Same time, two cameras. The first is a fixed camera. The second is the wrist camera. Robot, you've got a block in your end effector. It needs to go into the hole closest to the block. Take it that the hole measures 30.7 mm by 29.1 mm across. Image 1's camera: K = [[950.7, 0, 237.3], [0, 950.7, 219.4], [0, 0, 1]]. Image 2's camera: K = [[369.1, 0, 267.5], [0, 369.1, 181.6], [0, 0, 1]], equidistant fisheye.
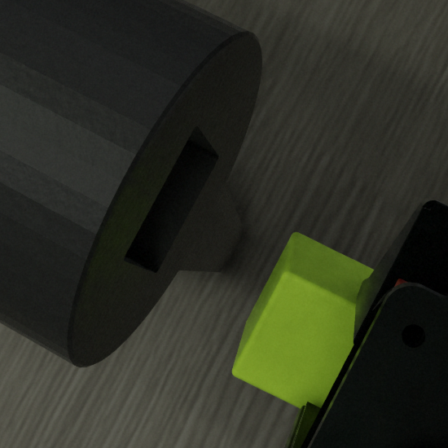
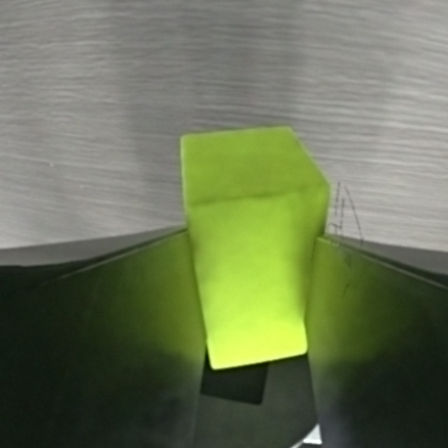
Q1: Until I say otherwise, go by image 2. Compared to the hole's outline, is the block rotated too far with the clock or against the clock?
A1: against
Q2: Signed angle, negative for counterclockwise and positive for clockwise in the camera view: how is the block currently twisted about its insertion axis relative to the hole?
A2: -22°
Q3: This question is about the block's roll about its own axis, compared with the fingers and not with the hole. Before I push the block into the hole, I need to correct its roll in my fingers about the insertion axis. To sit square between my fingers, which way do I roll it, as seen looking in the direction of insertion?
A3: Clockwise
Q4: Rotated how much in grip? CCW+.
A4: +12°
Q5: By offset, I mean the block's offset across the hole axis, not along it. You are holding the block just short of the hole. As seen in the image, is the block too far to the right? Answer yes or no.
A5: Yes
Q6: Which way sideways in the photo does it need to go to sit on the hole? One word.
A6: left
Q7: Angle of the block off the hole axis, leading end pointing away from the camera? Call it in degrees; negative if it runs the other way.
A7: -11
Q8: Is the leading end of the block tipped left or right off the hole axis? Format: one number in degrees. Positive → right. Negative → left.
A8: -1
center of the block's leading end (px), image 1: [263, 299]
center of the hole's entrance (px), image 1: [175, 204]
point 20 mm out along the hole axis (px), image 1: [261, 249]
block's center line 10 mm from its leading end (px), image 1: [307, 321]
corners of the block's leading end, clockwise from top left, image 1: [294, 228], [284, 270], [229, 376], [244, 323]
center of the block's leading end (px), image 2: [250, 323]
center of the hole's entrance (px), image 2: [225, 354]
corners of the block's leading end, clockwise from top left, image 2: [201, 294], [281, 283], [307, 353], [212, 370]
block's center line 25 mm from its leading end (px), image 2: [248, 257]
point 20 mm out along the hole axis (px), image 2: [220, 329]
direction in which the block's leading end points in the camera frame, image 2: [-0.02, 0.85, 0.52]
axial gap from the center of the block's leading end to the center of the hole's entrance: 24.9 mm
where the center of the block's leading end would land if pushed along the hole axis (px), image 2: [251, 355]
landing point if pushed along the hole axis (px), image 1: [156, 242]
